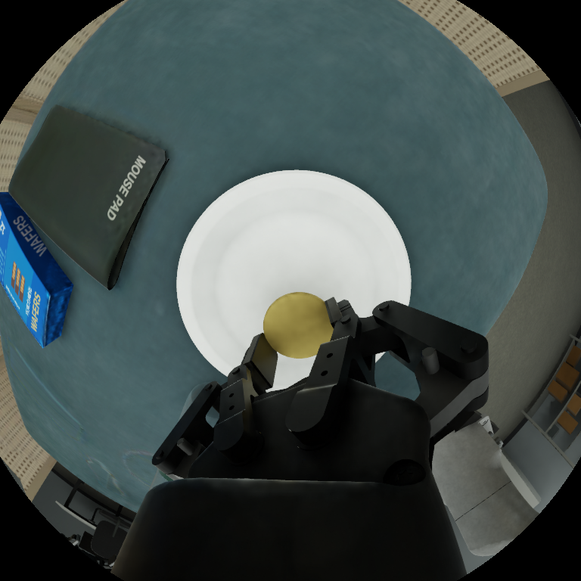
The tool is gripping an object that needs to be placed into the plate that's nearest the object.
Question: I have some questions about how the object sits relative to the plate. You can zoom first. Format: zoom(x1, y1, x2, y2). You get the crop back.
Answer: zoom(60, 50, 420, 410)
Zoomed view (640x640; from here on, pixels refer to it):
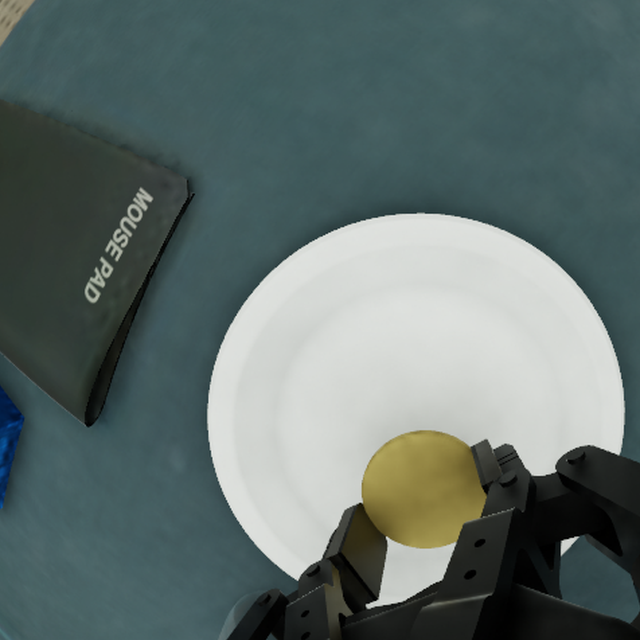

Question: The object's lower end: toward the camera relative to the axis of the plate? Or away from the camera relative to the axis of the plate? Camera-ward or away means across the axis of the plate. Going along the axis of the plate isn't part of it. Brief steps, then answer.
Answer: Leading end at x=425, y=489, plate at x=424, y=445
Gap along the axis ≈ 28.3 mm
Pushed straight in, it lands at x=420, y=462
Its miss has a component of 15.8 px away from the camera
Scale that way ≈ 2.08 px/mm
Offset = 15.8 / 2.08 = 7.6 mm
Answer: Away

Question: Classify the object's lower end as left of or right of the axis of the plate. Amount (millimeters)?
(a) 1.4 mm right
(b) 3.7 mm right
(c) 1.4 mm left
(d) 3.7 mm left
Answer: d

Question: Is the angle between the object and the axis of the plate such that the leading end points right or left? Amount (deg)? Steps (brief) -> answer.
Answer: Leading end at x=425, y=489
10 mm back along its center line: x=425, y=501
If it were straight, that would be at x=427, y=500
The difference has a component of 2.7 px left
At about 2.73 px/mm, that's 2.7 / 2.73 = 1.0 mm
Its tail end leans asin(1.0 / 10) = 6° that way, so its leading end points right
Answer: Right, 6°

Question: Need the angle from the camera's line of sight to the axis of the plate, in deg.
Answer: 20°

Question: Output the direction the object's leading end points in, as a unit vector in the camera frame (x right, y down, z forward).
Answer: [0.05, -0.30, 0.95]
